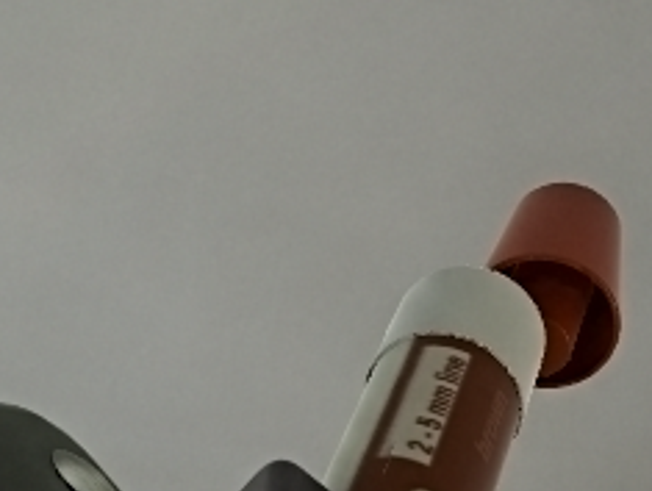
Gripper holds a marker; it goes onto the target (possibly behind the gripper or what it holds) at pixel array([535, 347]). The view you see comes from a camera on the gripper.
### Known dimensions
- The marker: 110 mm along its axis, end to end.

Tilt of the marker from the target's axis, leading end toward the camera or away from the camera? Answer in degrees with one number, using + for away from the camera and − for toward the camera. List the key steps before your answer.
Leading end at [471, 330]
30 mm back along its center line: [419, 469]
If it were straight, that would be at [425, 481]
The difference has a component of 9.8 px toward the camera
At about 7.68 px/mm, that's 9.8 / 7.68 = 1.3 mm
Its rear end leans asin(1.3 / 30) = 2° that way, so its leading end points away from the camera
Answer: 2
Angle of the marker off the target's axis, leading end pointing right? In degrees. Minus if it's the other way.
2
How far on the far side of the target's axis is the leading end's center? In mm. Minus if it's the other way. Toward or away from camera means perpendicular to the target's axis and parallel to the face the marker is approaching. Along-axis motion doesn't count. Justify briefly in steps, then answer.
Leading end at [471, 330], target at [535, 347]
Gap along the axis ≈ 4.1 mm
Pushed straight on, it lands at [476, 312]
Its miss has a component of 18.8 px toward the camera
Scale that way ≈ 7.19 px/mm
Offset = 18.8 / 7.19 = 2.6 mm
Answer: -2.6
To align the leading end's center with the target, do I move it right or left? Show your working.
Leading end at [471, 330], target at [535, 347]
Gap along the axis ≈ 4.1 mm
Pushed straight on, it lands at [476, 312]
Its miss has a component of 66.6 px left
Scale that way ≈ 8.46 px/mm
Offset = 66.6 / 8.46 = 7.9 mm
Answer: Right
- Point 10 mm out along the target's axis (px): [524, 393]
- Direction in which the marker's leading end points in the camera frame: [0.24, -0.56, 0.79]
